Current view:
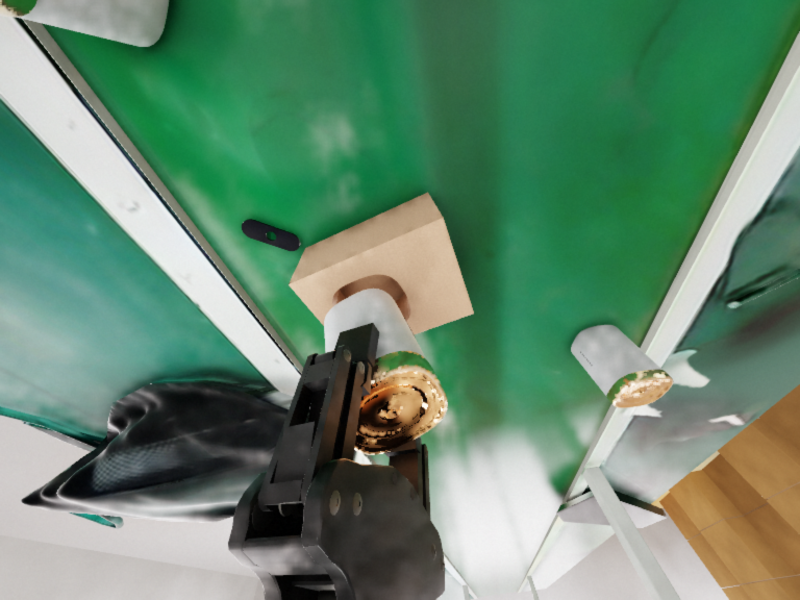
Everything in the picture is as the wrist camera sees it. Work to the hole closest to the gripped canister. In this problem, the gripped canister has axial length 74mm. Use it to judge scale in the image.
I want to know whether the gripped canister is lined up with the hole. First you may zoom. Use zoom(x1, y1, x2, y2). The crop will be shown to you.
zoom(210, 230, 500, 520)
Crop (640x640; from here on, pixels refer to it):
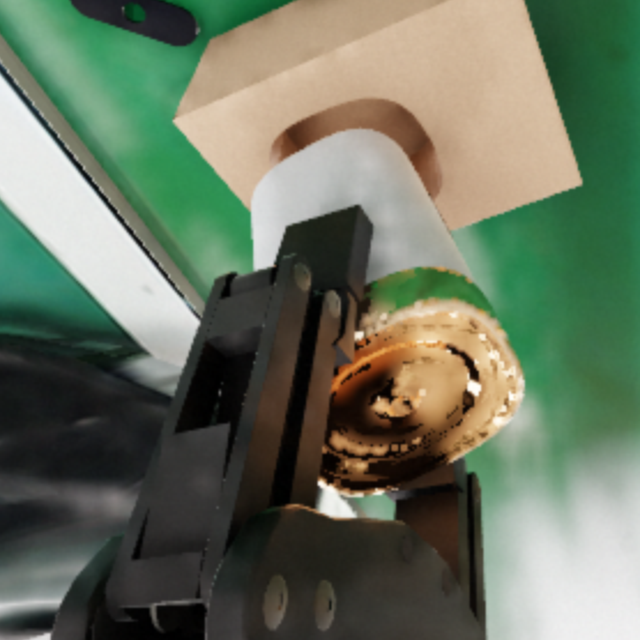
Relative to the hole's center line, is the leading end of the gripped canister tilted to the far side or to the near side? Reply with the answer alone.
Far side
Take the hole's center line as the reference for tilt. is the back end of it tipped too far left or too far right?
right
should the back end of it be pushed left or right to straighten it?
left
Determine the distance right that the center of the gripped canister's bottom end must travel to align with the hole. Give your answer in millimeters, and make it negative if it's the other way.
4.7
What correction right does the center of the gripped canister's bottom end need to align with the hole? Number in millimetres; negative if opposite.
4.7
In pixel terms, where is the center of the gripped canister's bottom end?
[343, 205]
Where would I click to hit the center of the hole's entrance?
[358, 171]
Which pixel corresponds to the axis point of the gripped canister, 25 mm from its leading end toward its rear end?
[358, 255]
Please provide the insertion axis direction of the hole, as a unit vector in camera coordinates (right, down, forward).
[-0.08, -0.60, 0.79]
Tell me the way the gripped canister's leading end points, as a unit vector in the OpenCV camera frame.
[-0.27, -0.47, 0.84]
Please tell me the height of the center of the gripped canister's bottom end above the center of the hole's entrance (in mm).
15.0 mm
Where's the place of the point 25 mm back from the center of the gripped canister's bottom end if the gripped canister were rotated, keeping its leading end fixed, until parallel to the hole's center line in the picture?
[340, 267]
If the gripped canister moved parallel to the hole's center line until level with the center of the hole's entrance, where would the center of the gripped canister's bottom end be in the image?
[344, 174]
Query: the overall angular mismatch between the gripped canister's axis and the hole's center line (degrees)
13.8°
